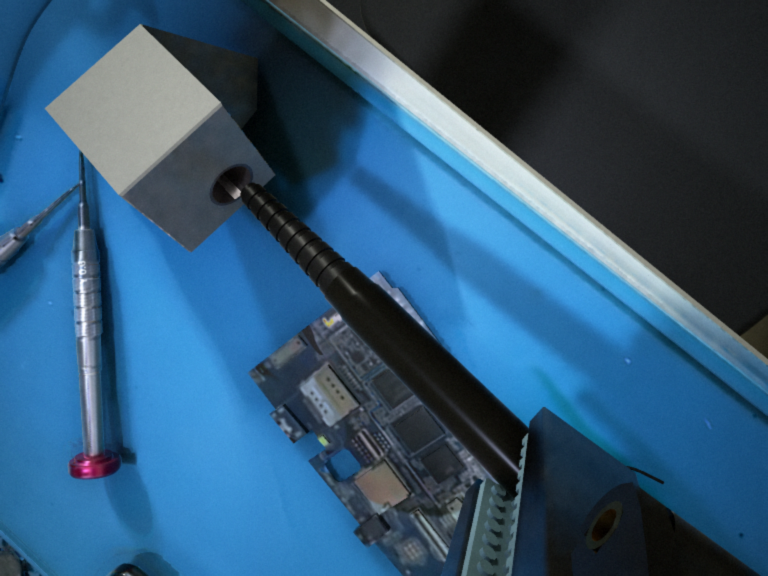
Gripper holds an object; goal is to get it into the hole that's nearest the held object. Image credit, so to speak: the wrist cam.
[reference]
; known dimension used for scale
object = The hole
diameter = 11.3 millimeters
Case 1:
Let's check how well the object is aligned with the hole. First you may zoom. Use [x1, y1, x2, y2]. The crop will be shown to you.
[150, 120, 290, 260]
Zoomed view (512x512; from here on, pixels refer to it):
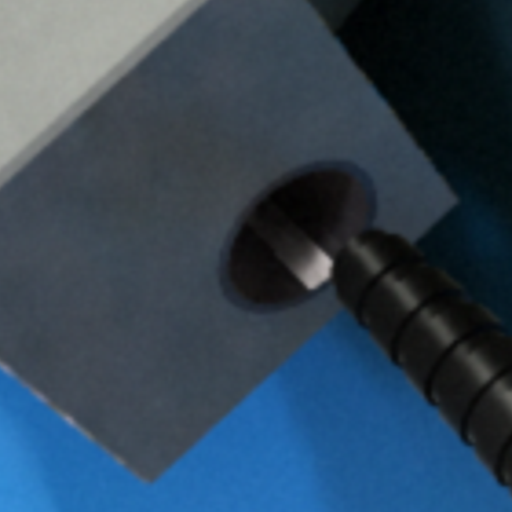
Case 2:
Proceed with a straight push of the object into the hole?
Not yet. Tilt the object's rear end 3.8° towards the camera, pivoting on its leading end. Shift the object 2.0 mm left and 2.5 mm towards the camera. Then guide it straight in.
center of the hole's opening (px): [298, 237]
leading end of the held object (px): [358, 256]
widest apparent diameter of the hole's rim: 165 px
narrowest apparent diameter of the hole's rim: 101 px
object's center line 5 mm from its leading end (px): [403, 301]
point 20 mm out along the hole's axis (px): [472, 418]
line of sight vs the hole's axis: 53.2°
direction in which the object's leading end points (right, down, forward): [-0.68, -0.66, 0.33]
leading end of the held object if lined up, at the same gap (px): [321, 261]
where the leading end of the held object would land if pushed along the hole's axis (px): [335, 233]
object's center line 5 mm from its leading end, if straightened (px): [400, 300]
